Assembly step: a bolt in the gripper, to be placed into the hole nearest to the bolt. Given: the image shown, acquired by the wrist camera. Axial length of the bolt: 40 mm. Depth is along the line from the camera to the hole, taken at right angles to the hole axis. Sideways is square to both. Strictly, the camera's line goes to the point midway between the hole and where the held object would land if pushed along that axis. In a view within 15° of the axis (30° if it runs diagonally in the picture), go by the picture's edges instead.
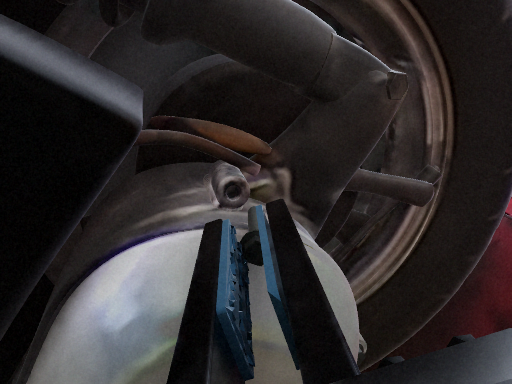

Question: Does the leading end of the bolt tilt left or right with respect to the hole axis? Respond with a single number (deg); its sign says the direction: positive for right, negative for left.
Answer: 8

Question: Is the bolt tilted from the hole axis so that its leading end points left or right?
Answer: right

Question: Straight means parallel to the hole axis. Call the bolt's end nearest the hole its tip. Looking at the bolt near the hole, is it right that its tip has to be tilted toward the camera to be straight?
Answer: Yes

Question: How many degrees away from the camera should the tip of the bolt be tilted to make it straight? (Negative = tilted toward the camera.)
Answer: -8°

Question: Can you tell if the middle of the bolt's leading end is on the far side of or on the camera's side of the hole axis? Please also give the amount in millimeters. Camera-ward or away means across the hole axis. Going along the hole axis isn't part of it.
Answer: far side, 7.3 mm

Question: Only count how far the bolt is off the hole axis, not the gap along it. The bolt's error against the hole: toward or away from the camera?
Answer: Away

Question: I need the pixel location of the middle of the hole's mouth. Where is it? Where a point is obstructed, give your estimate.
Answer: (233, 192)

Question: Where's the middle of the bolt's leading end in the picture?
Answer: (254, 212)

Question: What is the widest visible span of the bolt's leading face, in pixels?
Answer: 15 px

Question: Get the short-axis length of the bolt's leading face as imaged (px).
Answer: 14 px

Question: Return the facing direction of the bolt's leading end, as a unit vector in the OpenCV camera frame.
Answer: [-0.03, -0.28, 0.96]

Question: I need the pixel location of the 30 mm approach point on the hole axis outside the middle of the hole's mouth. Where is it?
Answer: (246, 222)

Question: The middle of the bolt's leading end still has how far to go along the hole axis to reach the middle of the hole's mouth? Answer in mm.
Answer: 10.9 mm

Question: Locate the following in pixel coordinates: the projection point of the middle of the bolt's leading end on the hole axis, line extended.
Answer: (237, 202)

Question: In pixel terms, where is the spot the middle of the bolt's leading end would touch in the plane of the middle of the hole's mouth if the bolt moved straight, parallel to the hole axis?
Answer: (249, 202)

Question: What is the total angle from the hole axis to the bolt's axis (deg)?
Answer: 11°
